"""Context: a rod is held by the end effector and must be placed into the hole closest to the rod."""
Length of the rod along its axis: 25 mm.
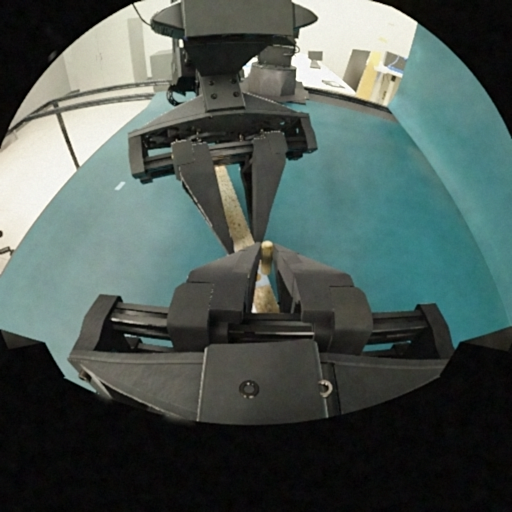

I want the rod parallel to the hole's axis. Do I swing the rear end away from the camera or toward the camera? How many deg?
toward, 15.3°
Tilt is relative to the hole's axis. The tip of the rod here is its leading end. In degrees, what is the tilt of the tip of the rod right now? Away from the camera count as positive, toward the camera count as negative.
-15.3°
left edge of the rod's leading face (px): [260, 271]
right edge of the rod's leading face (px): [271, 272]
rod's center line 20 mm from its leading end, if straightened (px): [268, 255]
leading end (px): [265, 272]
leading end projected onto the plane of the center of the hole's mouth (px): [264, 278]
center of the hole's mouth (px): [256, 277]
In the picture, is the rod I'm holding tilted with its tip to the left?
No
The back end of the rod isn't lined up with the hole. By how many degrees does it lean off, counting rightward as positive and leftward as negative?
-4.3°
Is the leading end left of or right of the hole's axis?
right
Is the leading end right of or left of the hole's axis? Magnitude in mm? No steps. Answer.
right, 7 mm
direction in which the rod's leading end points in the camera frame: [-0.02, 0.79, 0.61]
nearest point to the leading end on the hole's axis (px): [256, 270]
